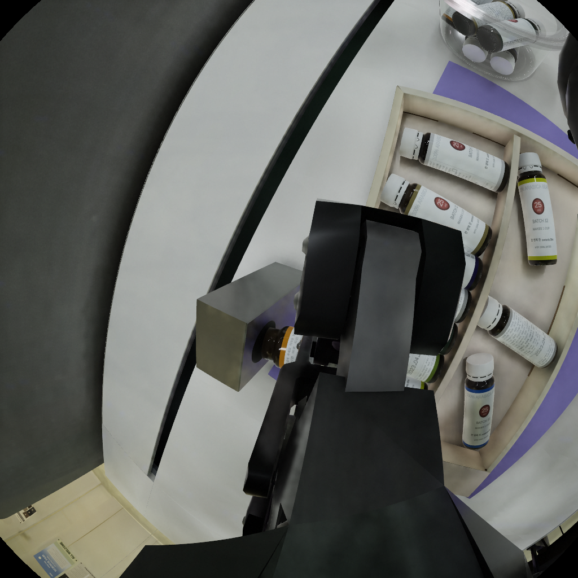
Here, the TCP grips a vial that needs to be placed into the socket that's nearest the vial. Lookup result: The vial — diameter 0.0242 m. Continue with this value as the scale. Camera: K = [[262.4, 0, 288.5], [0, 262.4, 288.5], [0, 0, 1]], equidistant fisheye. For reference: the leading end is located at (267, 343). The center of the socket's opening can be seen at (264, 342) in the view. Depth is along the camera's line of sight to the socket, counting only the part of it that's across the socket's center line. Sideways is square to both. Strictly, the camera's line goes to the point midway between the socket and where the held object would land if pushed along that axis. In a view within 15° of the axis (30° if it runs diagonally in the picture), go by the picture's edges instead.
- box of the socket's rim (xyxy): [251, 320, 275, 362]
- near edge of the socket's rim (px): (256, 338)
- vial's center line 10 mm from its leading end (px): (284, 347)
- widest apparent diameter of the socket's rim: 46 px
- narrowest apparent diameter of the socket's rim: 15 px
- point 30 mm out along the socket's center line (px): (311, 363)
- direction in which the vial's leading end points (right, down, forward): [-0.96, -0.17, 0.22]
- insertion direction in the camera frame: [-0.89, -0.34, 0.32]
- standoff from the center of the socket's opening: 2.8 mm
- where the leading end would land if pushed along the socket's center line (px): (262, 341)
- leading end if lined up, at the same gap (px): (268, 343)

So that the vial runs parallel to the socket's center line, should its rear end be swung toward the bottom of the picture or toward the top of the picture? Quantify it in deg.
11.1 degrees down

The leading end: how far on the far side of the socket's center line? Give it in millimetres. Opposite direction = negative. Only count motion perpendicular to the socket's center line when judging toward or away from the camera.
-2.6

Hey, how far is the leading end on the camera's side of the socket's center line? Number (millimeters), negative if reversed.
2.6

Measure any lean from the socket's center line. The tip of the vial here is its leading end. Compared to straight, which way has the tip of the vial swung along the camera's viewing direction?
Toward the camera

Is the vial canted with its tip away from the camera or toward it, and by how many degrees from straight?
Tip toward the camera, 2.8°
